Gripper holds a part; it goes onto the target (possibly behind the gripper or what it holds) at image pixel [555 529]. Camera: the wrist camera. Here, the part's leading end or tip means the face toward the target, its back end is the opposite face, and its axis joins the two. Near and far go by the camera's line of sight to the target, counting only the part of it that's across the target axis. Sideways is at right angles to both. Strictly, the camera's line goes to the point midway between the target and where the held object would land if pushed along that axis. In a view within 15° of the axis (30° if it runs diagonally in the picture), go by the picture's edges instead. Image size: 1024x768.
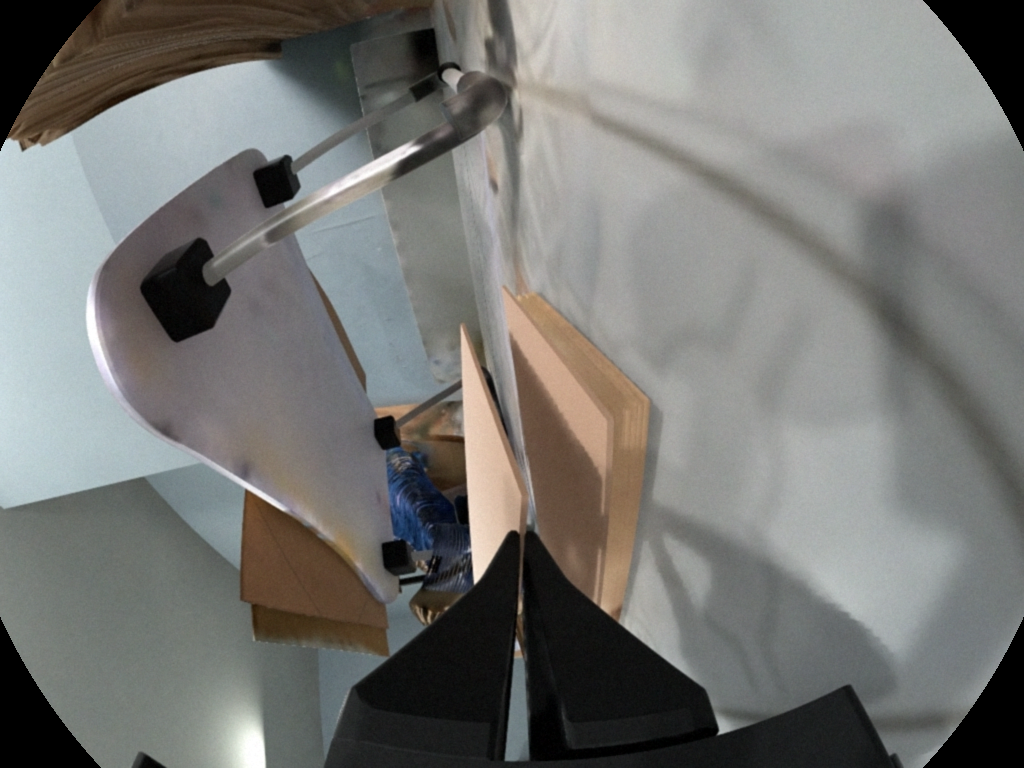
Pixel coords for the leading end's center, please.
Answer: [487, 570]
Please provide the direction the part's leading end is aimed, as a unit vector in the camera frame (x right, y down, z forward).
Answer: [0.97, -0.08, 0.21]
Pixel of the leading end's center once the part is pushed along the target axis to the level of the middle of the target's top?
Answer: [560, 550]
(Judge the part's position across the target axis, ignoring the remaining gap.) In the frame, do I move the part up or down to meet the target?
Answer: up
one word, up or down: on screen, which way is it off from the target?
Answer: down
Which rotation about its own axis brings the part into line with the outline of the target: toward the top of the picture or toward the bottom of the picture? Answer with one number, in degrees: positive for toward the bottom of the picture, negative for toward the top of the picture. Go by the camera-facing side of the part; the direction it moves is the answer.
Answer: 1
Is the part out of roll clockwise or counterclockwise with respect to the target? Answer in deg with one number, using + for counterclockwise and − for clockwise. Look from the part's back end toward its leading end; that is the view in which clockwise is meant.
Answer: 1
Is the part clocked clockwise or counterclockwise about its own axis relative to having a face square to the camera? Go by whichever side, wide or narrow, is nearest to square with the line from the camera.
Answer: counterclockwise
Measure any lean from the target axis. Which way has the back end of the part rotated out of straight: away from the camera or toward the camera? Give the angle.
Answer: Toward the camera, 9°
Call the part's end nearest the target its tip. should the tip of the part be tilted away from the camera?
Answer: no
